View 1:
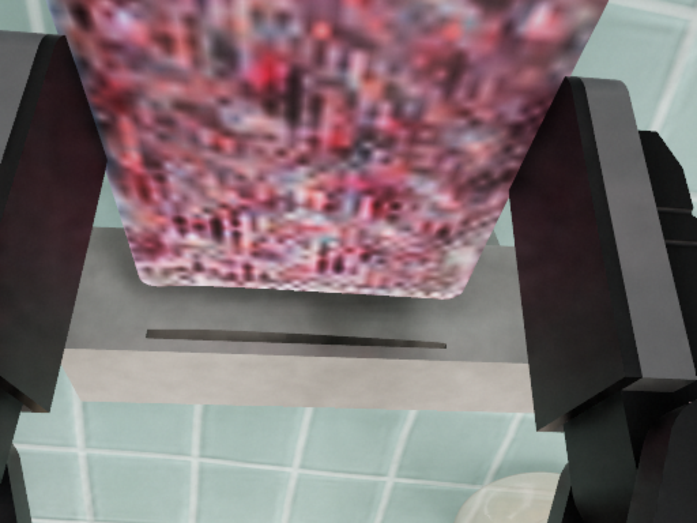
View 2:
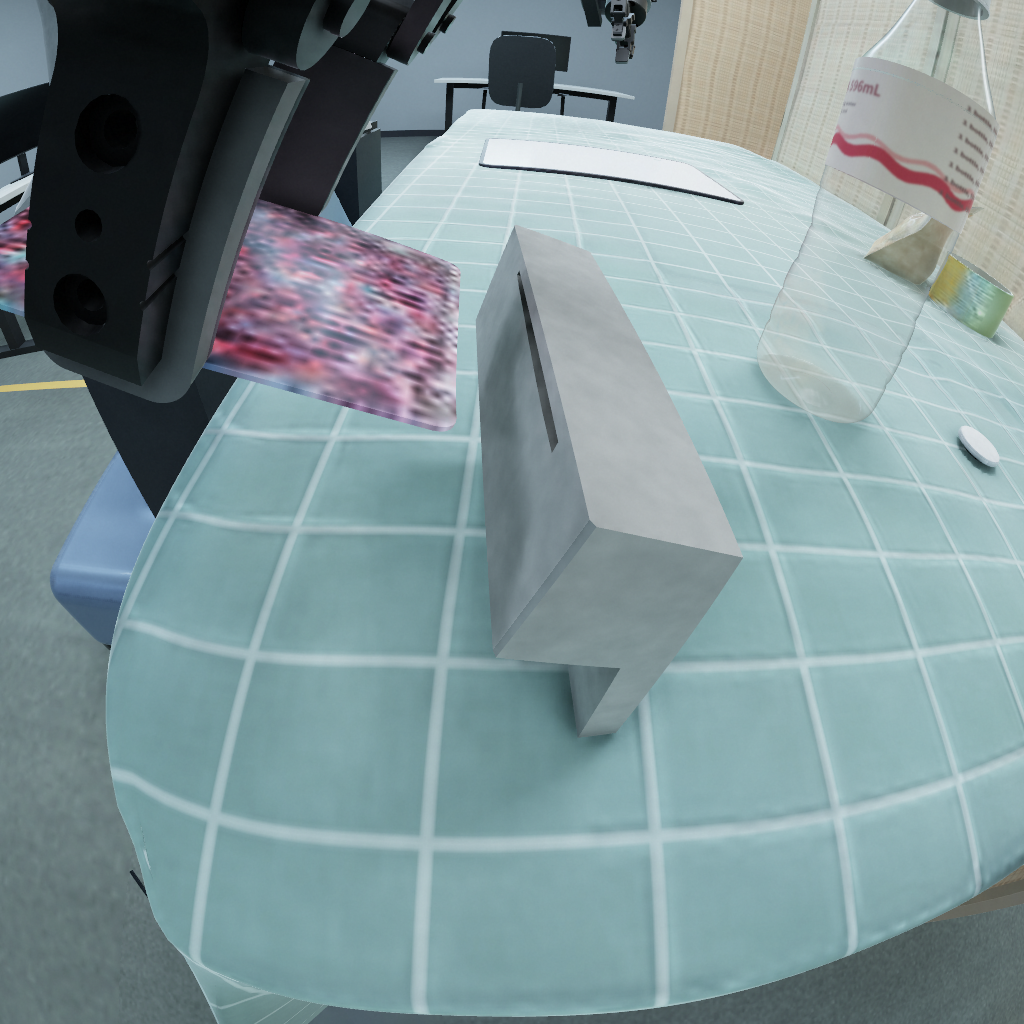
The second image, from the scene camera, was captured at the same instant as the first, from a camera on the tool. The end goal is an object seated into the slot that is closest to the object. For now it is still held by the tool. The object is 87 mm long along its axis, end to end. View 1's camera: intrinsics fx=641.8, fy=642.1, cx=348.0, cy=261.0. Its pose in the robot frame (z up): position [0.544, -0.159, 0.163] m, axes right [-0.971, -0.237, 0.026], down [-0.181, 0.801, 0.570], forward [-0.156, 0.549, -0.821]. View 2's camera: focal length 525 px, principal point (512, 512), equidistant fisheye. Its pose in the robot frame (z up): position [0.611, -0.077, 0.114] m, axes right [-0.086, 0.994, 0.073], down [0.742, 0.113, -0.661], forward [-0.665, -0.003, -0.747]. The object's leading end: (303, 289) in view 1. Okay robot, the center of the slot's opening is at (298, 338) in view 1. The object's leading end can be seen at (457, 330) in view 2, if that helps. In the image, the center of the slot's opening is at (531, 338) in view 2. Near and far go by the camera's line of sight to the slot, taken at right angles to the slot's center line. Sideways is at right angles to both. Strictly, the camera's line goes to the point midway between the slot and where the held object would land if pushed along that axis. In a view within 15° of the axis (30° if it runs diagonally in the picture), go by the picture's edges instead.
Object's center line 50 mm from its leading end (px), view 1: (318, 73)
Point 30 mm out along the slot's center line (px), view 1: (303, 238)
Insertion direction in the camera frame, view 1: [-0.09, 0.61, 0.78]
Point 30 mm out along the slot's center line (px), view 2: (357, 291)
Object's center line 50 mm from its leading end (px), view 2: (179, 244)
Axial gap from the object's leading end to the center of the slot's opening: 12.2 mm
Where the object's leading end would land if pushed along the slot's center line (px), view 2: (524, 349)
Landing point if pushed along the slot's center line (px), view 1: (301, 326)
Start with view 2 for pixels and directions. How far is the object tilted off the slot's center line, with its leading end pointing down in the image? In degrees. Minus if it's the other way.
5.0
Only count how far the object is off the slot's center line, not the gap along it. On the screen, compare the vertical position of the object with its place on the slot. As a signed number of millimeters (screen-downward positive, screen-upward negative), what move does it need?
-2.3 mm
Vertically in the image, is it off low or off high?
Low
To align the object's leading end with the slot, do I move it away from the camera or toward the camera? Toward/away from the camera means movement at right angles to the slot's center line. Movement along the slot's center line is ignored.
Toward
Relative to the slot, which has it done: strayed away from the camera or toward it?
away
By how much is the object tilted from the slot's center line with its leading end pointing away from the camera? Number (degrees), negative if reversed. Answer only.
2.1
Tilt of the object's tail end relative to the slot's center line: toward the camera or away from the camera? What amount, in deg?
Toward, 2.1°
